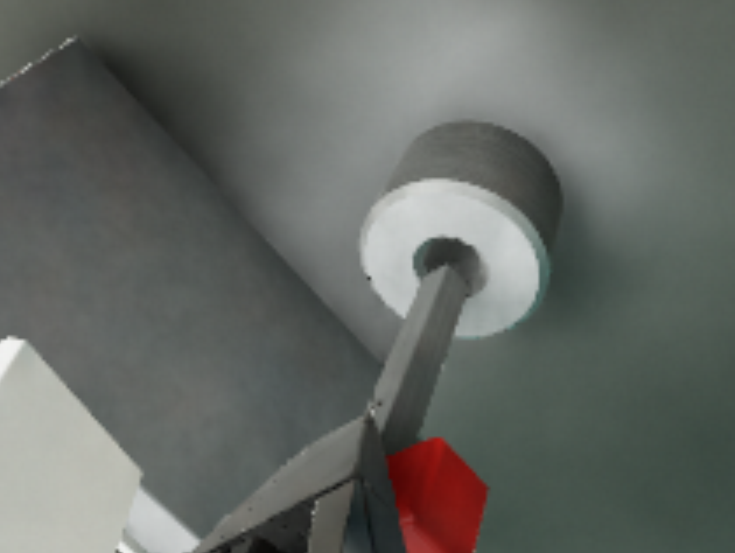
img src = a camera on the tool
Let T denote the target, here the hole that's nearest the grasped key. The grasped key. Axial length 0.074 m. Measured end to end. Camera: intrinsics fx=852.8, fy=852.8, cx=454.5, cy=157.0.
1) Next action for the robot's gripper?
It's lined up and straight, so push it straight in.

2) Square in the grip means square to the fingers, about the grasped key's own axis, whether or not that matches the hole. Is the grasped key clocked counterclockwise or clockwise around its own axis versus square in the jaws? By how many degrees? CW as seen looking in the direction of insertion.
Hard to tell from this view: somewhere between 8° clockwise and 22° counterclockwise. A closer look or another angle would help.

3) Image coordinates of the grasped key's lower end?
(446, 282)

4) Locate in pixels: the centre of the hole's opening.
(450, 268)

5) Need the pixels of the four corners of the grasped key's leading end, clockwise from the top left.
(421, 276), (448, 261), (471, 288), (443, 302)

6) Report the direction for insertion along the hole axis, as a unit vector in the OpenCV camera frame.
[0.22, -0.49, 0.84]

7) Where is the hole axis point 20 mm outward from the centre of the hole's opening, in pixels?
(428, 326)

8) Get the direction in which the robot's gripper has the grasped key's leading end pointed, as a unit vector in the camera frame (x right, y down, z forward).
[0.23, -0.48, 0.85]

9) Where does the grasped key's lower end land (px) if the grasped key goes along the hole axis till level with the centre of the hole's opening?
(451, 268)

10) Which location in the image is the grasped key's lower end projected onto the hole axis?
(445, 281)
